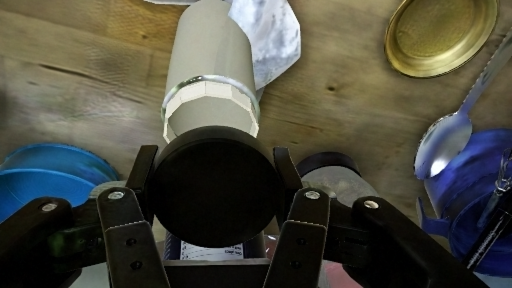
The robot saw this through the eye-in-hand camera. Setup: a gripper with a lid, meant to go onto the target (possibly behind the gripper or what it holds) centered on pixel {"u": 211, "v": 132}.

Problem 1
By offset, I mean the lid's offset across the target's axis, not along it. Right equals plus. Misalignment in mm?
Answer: 2.0 mm
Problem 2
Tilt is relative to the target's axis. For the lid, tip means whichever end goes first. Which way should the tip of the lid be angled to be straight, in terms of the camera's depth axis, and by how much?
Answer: Toward the camera, 17°
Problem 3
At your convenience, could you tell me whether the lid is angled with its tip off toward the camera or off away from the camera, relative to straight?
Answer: Away
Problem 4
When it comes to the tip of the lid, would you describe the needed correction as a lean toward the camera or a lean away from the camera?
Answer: Toward
